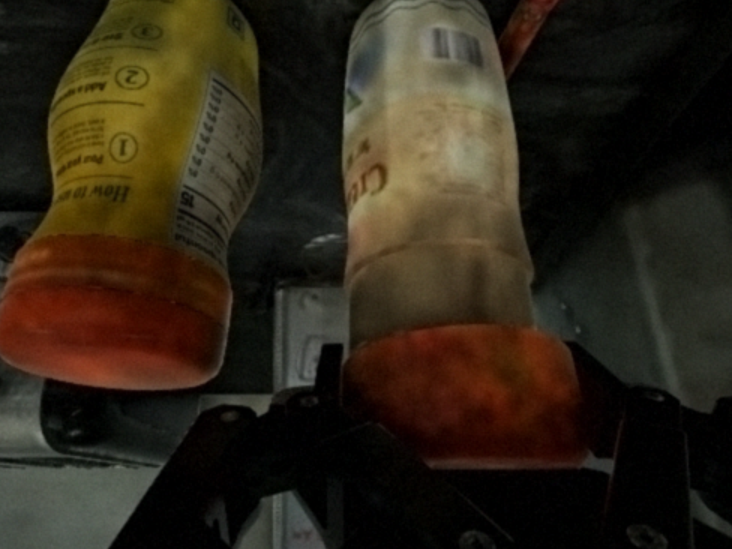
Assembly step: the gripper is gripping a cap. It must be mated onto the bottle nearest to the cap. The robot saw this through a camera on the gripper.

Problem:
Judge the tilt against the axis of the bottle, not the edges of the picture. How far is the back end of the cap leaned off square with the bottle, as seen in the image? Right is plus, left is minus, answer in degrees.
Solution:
2°

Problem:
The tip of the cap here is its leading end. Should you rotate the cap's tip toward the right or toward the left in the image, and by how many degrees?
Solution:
Toward the right, 2°

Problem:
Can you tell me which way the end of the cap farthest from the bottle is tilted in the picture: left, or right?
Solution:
Right

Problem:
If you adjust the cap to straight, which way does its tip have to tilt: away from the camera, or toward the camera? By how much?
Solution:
Toward the camera, 5 degrees

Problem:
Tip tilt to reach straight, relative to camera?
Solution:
5° toward the camera.

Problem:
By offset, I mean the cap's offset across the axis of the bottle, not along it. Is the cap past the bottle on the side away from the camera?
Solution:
No

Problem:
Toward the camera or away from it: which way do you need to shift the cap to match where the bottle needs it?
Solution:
Away

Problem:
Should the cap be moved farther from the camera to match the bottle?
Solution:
Yes

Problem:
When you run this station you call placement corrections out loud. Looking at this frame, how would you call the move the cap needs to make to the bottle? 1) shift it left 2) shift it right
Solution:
1
